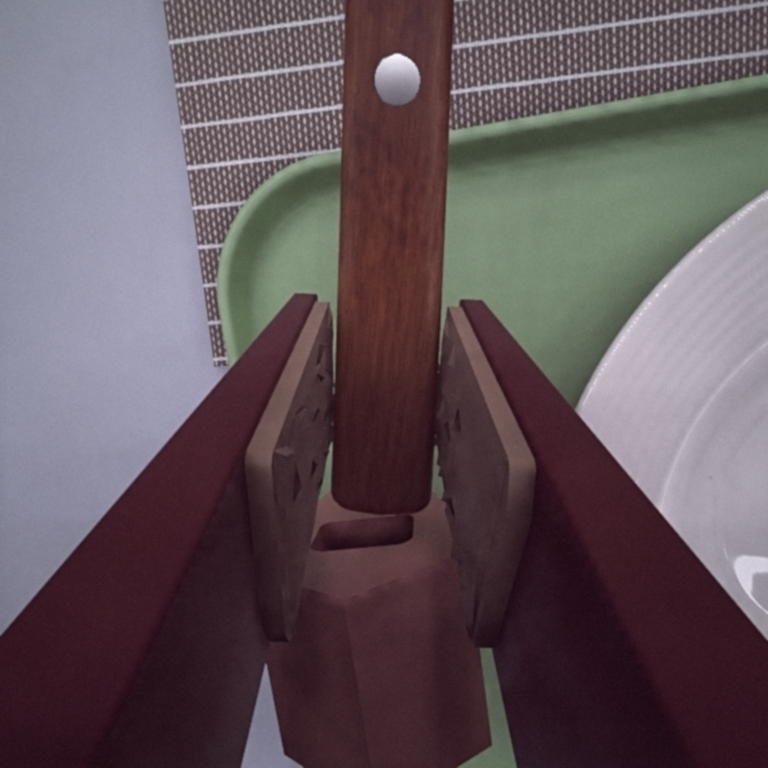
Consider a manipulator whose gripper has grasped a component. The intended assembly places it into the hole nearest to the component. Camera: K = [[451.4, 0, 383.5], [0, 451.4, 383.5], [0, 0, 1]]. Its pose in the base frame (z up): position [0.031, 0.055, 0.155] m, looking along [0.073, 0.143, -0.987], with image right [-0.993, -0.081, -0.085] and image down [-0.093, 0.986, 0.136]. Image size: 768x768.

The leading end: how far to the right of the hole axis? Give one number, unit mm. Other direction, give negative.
3.9
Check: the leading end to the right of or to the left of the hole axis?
right
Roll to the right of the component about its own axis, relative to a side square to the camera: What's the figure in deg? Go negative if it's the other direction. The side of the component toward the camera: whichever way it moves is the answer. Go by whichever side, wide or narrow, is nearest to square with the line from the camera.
0
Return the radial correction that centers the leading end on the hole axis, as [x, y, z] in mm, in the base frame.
[4.5, 1.0, -3.8]
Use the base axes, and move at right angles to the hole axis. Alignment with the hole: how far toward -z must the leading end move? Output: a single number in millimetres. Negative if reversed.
3.8
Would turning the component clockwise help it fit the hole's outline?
Yes.
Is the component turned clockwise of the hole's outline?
No.
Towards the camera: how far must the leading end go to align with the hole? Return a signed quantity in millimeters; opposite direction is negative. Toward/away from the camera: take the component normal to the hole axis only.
-4.5
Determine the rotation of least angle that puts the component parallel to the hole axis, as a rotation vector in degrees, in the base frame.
[6, 1, 11]
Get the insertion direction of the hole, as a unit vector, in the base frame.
[-0.22, 0.97, 0.00]
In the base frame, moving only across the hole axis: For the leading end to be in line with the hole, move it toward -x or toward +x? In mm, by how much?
+x, 4.5 mm
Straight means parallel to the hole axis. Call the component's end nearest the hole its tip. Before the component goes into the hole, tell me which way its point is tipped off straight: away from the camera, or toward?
Away
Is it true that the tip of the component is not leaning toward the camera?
Yes
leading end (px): (381, 505)
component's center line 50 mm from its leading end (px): (393, 194)
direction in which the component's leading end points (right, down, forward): [-0.03, 0.97, 0.25]
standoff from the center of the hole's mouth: 6.2 mm
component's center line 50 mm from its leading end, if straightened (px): (335, 206)
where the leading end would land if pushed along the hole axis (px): (386, 539)
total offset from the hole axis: 5.9 mm
